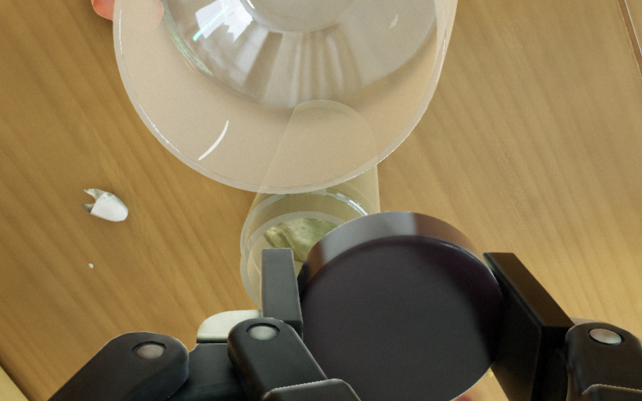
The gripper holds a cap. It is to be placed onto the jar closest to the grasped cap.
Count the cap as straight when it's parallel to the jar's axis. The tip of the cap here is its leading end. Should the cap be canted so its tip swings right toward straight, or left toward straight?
Right
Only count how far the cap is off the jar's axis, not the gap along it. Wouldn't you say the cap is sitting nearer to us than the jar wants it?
Yes
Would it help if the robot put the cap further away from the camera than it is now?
Yes
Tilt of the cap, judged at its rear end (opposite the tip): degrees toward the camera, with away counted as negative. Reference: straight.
3.0°
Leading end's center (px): (389, 301)
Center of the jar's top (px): (308, 272)
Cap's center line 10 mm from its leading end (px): (397, 326)
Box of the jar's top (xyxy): [240, 211, 377, 327]
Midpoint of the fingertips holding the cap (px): (383, 287)
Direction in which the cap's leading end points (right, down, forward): [0.02, -0.41, 0.91]
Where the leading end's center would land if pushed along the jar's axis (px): (383, 222)
